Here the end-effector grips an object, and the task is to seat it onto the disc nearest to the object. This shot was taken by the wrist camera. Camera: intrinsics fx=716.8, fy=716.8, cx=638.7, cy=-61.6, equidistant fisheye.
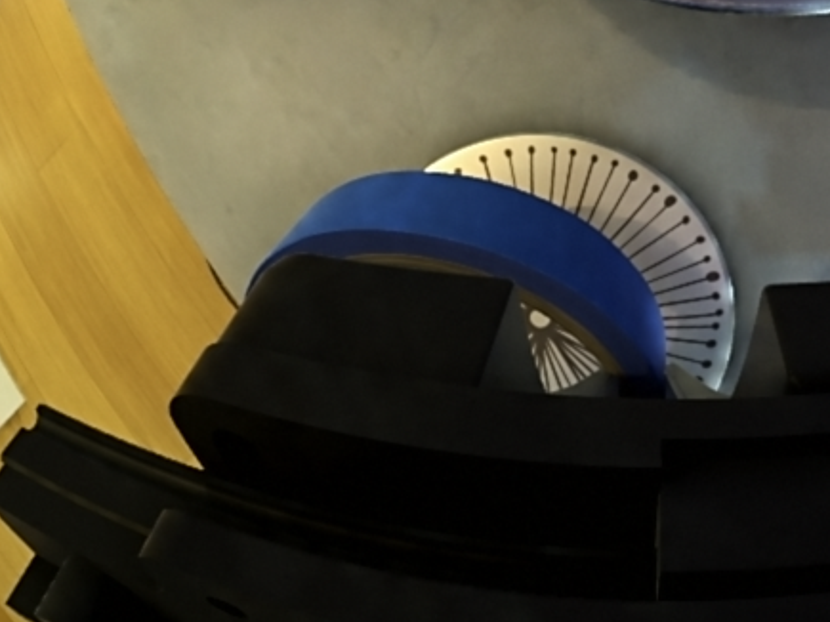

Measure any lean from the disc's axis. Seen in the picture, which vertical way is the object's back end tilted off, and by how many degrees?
Down, 28°
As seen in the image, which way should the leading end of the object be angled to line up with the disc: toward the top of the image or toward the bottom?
bottom
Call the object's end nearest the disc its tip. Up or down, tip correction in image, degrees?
Down 28°
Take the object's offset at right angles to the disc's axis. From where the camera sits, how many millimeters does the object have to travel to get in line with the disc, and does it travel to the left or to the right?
16.0 mm, to the right
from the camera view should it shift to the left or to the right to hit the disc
to the right
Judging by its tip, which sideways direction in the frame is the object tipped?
Right
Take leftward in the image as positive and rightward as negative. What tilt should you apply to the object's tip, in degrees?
4°
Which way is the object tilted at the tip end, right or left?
Right
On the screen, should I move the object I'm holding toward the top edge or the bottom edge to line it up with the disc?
top
